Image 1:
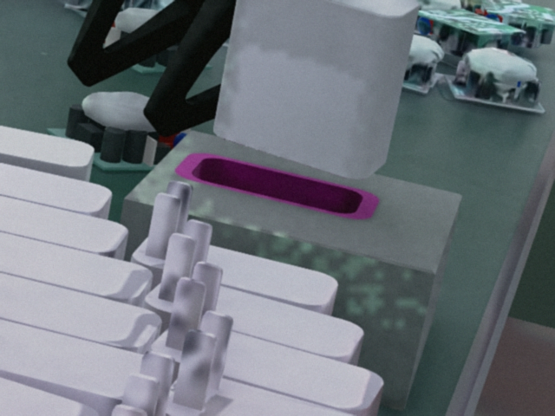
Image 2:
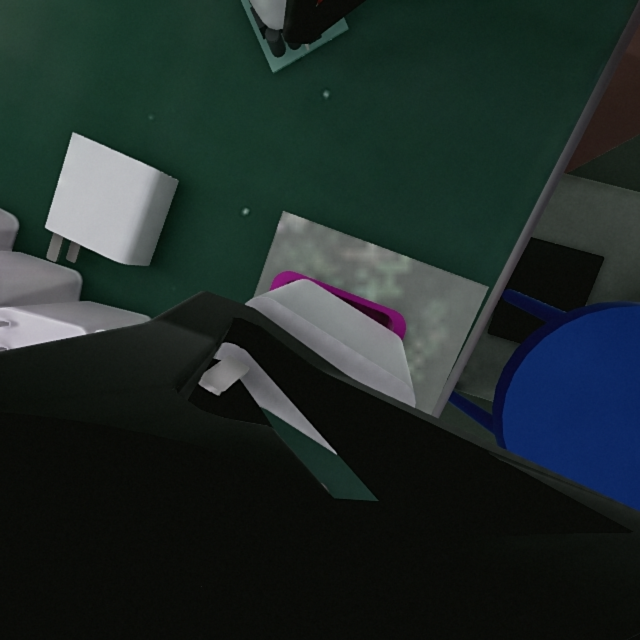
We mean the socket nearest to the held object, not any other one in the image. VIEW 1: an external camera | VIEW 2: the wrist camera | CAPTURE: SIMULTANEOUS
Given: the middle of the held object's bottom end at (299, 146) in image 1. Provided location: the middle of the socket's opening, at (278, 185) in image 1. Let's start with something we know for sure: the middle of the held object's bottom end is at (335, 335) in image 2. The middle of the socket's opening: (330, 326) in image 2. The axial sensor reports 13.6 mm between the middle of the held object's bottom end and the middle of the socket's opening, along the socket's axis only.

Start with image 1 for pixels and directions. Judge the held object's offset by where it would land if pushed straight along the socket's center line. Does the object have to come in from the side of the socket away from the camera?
No
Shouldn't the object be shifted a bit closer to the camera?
No
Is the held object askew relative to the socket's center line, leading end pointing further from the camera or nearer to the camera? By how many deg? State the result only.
Further, 5°
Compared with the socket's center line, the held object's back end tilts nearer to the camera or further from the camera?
Nearer
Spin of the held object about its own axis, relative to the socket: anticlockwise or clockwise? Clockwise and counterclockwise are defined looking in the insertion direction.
Clockwise
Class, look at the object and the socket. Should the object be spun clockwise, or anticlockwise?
anticlockwise
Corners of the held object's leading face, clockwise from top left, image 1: (206, 133), (241, 111), (391, 159), (361, 183)
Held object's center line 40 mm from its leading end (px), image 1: (324, 22)
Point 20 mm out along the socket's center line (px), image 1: (290, 123)
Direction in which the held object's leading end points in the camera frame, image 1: [-0.18, 0.91, 0.38]
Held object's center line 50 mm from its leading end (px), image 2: (312, 382)
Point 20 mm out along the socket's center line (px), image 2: (324, 333)
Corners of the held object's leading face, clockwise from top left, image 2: (298, 272), (409, 342), (371, 396), (265, 329)
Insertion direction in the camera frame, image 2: [0.14, -0.11, 0.98]
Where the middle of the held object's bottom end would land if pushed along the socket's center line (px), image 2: (338, 330)
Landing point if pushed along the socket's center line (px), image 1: (290, 188)
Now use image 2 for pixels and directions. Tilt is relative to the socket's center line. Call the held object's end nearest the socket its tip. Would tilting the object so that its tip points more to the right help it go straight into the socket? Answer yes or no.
no
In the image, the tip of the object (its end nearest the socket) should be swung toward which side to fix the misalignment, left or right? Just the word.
left
